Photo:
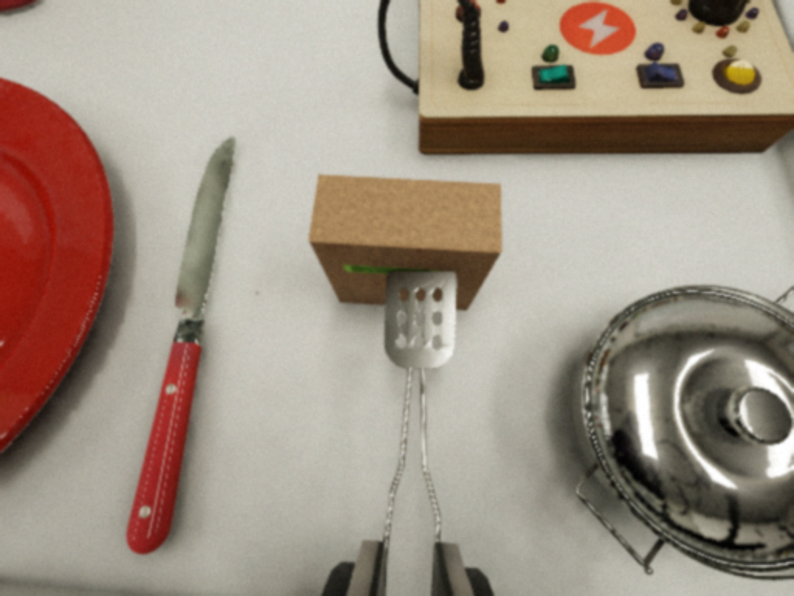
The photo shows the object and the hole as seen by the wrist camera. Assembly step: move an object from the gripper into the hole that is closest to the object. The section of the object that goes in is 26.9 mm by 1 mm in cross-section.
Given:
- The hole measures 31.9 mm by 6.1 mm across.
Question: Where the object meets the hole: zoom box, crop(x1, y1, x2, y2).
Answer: crop(230, 206, 620, 596)
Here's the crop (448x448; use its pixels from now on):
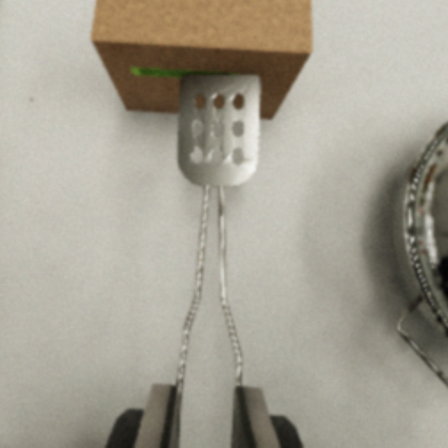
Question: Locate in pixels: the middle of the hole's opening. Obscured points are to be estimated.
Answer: (185, 74)
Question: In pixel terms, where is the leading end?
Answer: (220, 74)
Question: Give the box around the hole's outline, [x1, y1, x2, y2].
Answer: [137, 67, 232, 80]
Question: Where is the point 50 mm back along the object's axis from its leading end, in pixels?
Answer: (213, 230)
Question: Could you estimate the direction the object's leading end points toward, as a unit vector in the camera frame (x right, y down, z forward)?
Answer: [0.06, -0.94, 0.32]
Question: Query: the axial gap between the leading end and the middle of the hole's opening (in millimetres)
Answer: 0.4 mm
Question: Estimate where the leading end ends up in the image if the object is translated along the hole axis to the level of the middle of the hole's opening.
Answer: (220, 73)
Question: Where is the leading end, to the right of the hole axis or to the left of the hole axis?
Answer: Right
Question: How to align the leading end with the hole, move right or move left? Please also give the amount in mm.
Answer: Left, 11.8 mm
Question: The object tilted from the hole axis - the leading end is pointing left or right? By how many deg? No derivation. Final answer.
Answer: 0 degrees
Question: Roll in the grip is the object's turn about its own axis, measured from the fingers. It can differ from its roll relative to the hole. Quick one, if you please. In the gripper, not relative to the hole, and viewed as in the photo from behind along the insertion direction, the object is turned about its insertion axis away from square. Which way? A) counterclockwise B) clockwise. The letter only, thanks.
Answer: A
